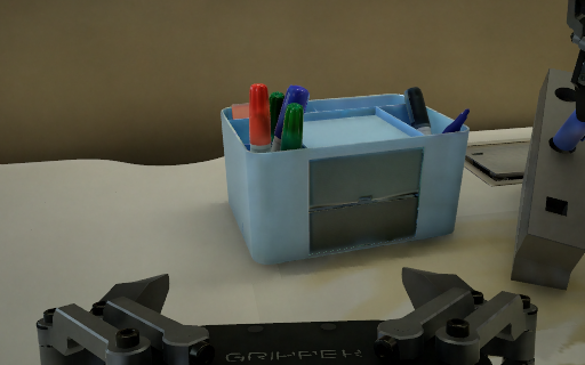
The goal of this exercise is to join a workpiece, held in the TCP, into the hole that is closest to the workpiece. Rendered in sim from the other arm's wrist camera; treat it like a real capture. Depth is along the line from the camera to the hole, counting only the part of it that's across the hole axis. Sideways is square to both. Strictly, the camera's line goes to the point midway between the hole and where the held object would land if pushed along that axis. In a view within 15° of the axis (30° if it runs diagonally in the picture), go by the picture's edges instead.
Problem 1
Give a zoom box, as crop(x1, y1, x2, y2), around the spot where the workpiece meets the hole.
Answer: crop(465, 100, 585, 220)
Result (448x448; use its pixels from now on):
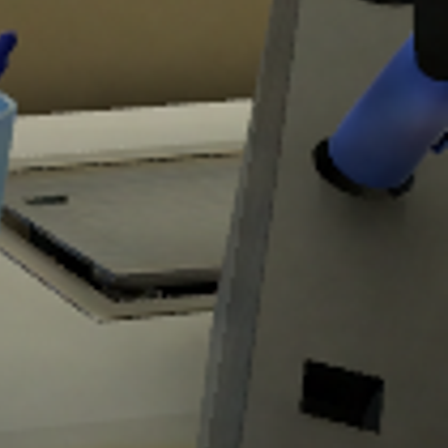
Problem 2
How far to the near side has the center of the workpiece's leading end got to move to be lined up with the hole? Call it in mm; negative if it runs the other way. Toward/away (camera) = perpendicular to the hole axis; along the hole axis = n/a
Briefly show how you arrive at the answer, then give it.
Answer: Leading end at (368, 157), hole at (363, 166)
Gap along the axis ≈ 6.5 mm
Pushed straight in, it lands at (358, 178)
Its miss has a component of 13.4 px to the near side
Scale that way ≈ 2.9 px/mm
Offset = 13.4 / 2.9 = 4.6 mm
Final answer: -4.6
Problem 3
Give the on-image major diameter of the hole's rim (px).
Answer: 106
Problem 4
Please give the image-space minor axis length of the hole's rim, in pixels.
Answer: 62
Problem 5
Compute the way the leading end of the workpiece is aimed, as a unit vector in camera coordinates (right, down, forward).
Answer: [-0.05, 0.54, 0.84]
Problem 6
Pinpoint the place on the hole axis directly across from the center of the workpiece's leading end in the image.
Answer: (374, 145)
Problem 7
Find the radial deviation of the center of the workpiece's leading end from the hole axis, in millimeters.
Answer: 4.6
